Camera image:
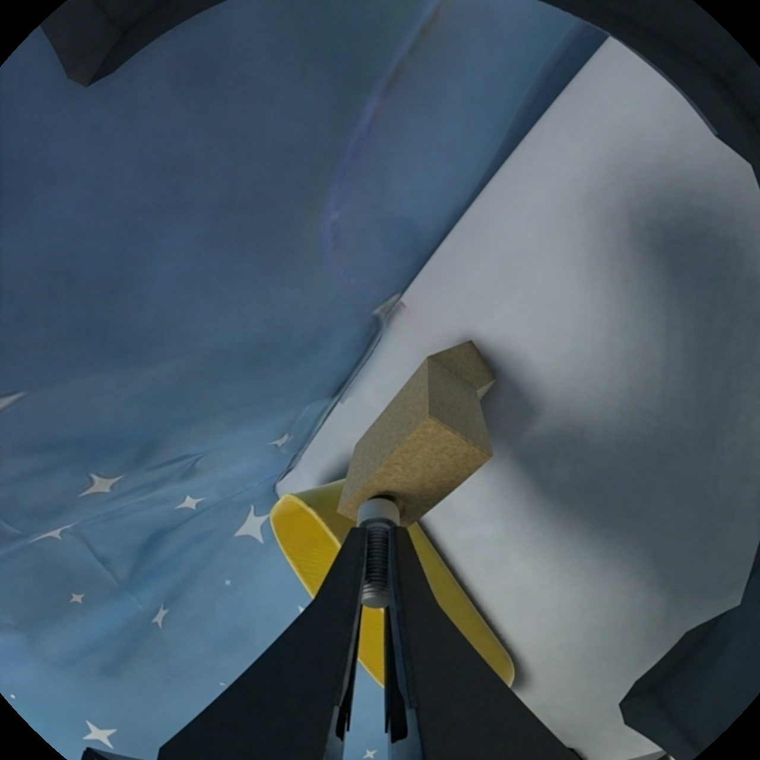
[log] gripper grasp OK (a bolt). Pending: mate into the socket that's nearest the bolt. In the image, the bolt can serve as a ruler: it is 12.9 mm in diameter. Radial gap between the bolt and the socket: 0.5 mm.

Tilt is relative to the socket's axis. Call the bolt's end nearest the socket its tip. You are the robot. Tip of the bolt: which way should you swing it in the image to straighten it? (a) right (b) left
a
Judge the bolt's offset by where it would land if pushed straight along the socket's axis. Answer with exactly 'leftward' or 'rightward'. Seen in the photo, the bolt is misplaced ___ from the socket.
leftward
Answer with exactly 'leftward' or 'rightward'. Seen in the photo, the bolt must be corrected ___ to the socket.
rightward
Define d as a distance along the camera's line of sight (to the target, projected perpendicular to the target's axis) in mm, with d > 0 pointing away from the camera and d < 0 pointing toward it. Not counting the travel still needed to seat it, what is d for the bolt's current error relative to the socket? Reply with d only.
-2.8
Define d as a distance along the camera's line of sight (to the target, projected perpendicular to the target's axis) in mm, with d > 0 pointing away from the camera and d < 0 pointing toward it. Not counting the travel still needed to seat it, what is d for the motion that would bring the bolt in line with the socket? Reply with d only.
2.8
